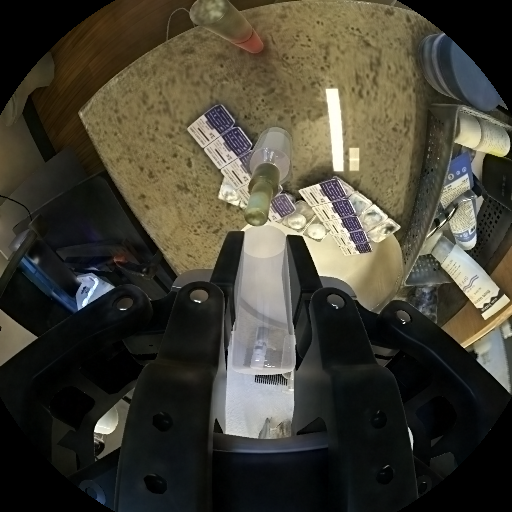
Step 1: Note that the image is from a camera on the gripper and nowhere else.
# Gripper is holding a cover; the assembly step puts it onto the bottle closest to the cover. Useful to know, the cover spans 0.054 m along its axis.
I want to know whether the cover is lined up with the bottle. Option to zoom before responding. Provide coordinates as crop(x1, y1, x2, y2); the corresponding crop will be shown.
crop(180, 200, 330, 350)
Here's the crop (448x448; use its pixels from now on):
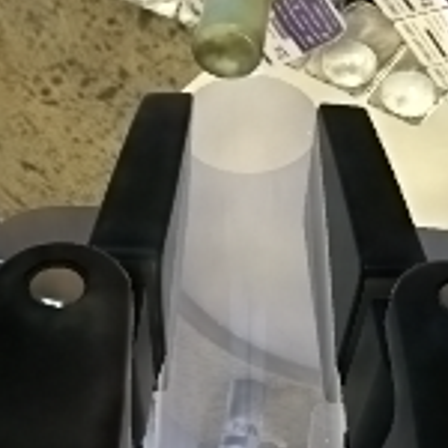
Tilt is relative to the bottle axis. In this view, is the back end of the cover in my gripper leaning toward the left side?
No
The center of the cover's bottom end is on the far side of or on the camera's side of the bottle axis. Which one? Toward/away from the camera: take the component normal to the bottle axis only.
far side
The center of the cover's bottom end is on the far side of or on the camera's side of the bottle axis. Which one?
far side
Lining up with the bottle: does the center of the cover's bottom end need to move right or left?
left
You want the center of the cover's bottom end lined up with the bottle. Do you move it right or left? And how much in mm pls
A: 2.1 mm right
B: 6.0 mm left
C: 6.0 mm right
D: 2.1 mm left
B
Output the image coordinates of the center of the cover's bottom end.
(248, 127)
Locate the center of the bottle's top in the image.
(225, 55)
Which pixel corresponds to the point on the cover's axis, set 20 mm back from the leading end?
(248, 239)
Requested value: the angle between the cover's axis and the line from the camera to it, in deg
45
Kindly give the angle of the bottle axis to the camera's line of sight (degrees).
40
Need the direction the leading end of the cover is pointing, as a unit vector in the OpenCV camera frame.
[0.02, -0.76, 0.65]
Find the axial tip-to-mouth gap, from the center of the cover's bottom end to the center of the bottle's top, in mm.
14.0
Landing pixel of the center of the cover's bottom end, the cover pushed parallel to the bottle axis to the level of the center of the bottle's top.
(260, 68)
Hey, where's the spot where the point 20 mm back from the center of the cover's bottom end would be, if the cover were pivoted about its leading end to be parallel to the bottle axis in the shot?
(226, 237)
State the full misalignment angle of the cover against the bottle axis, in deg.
8
